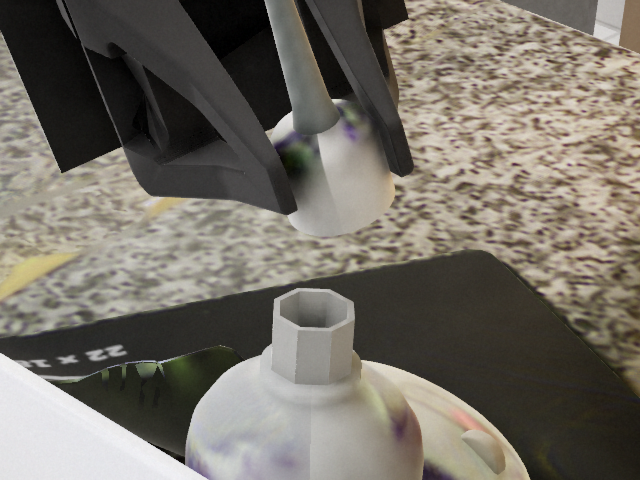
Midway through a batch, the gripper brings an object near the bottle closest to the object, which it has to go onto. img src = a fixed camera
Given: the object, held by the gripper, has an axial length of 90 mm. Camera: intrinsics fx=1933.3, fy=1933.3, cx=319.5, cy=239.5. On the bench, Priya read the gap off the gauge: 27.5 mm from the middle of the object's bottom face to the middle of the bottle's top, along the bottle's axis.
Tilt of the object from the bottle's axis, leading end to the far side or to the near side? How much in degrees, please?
8° to the far side
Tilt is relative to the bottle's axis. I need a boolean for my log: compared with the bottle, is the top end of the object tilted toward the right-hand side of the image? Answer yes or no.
no
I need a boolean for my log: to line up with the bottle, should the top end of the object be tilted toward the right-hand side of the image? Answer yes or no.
yes
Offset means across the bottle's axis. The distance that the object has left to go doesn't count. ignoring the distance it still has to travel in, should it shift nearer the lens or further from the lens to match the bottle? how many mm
nearer the lens, 2.3 mm
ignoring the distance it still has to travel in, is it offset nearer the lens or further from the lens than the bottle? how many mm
further from the lens, 2.3 mm
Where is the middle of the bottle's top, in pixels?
(314, 308)
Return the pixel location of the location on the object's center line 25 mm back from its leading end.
(313, 111)
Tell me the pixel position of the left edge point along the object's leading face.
(287, 211)
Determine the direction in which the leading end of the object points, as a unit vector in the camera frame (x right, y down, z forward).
[0.25, 0.78, 0.58]
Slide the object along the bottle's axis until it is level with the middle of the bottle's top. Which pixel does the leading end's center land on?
(334, 305)
